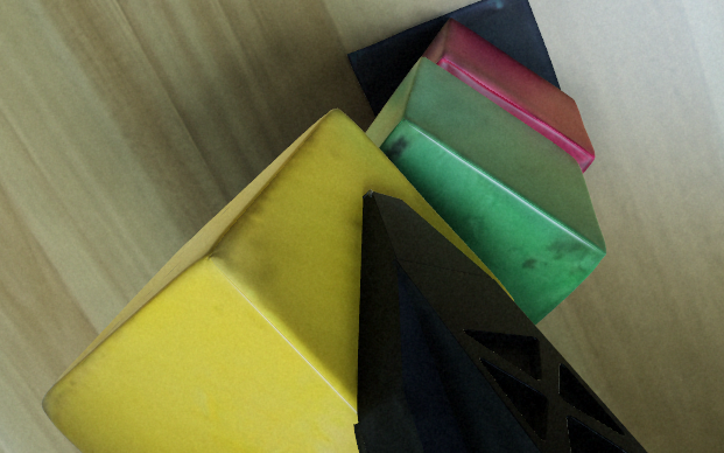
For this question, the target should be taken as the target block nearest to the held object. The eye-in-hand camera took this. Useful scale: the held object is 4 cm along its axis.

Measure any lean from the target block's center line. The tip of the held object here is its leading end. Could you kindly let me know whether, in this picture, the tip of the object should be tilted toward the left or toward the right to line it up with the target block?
The tip should be tilted toward the left.
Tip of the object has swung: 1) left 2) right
2
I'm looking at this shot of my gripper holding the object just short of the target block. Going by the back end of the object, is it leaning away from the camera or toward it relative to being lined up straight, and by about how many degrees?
Away from the camera, 3.0°
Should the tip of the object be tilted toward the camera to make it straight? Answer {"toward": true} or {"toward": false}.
{"toward": false}
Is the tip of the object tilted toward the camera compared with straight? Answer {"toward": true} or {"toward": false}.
{"toward": true}
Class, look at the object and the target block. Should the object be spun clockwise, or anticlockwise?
anticlockwise
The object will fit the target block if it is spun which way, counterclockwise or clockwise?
counterclockwise
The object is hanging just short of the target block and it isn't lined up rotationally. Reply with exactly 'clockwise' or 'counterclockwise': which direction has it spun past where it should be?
clockwise
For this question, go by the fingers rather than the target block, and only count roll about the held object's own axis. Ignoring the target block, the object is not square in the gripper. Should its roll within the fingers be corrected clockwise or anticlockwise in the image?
Anticlockwise
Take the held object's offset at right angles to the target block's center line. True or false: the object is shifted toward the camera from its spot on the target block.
True
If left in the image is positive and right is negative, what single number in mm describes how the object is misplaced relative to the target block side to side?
+14.4 mm
